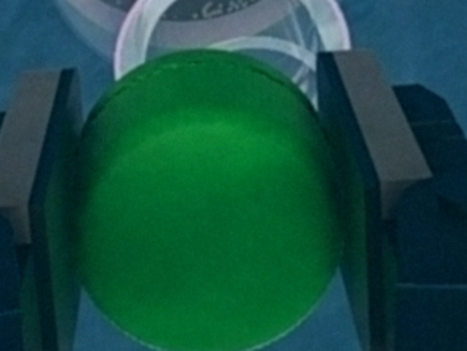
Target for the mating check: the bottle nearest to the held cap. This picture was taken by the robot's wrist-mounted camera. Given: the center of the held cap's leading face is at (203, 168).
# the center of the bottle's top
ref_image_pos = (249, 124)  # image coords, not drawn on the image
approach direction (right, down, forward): [-0.10, -0.32, 0.94]
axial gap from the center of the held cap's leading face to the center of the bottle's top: 9 mm
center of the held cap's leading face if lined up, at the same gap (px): (259, 163)
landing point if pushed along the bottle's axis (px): (196, 128)
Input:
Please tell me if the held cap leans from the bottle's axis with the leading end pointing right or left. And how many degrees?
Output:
3 degrees right
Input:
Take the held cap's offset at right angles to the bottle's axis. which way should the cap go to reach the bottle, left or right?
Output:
right
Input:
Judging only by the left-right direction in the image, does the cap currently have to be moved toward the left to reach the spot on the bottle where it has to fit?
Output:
No
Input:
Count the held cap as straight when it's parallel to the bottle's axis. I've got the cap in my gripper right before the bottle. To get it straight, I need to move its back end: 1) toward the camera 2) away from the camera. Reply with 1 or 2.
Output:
2
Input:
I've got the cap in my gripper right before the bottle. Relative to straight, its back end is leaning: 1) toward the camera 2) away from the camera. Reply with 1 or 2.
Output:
1
